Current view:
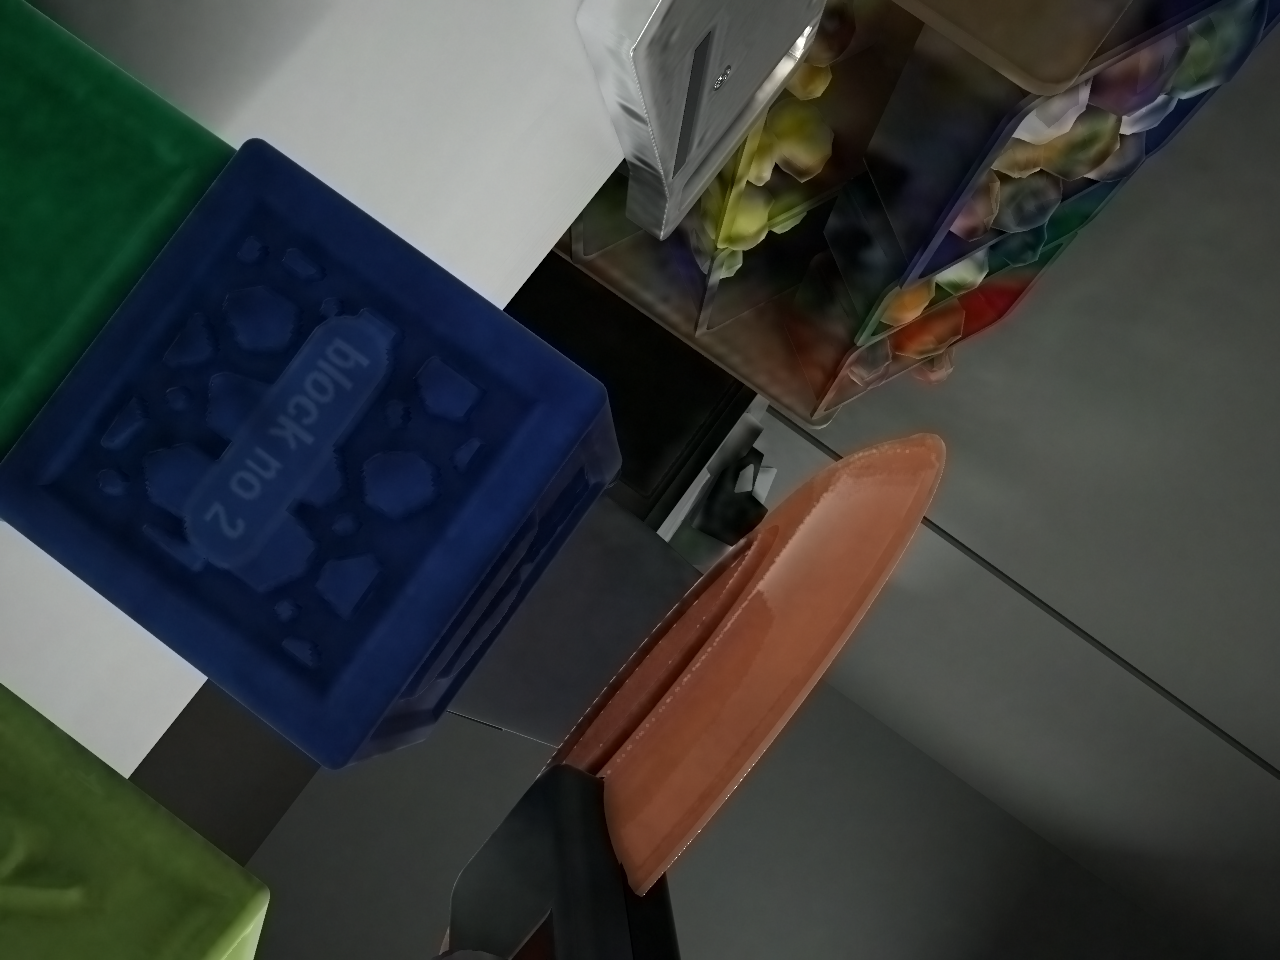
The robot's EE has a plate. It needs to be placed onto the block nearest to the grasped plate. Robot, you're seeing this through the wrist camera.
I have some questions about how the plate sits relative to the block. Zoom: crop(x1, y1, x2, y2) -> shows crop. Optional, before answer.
crop(200, 200, 960, 960)
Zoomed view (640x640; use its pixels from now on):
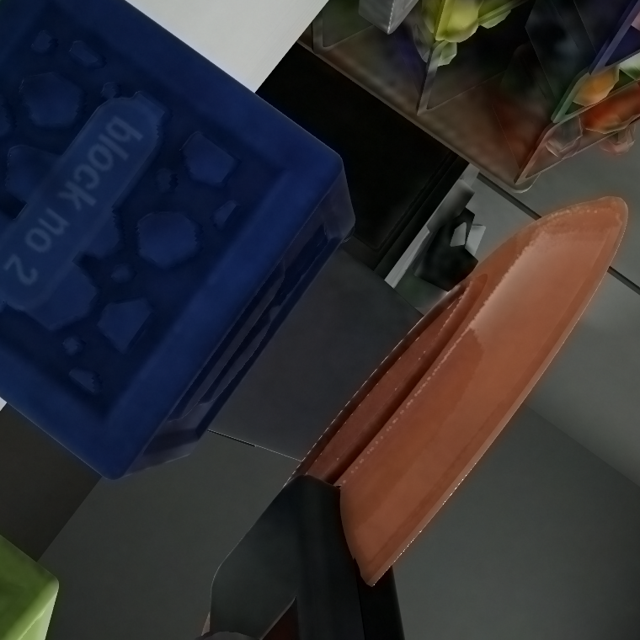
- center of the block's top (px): [256, 332]
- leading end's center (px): [362, 405]
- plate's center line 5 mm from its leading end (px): [387, 426]
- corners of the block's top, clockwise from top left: [349, 164], [361, 220], [186, 460], [112, 489]
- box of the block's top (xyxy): [112, 164, 361, 489]
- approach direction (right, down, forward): [-0.81, -0.58, 0.09]
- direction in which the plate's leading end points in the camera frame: [-0.76, -0.64, 0.00]
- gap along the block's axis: 19.9 mm
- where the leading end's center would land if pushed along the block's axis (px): [256, 328]
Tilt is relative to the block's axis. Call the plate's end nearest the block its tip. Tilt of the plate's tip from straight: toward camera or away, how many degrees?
Toward, 5°
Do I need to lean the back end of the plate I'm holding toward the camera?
Yes.
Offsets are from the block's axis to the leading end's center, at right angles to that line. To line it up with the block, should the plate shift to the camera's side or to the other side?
the other side
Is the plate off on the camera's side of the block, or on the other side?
the camera's side
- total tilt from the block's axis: 7°
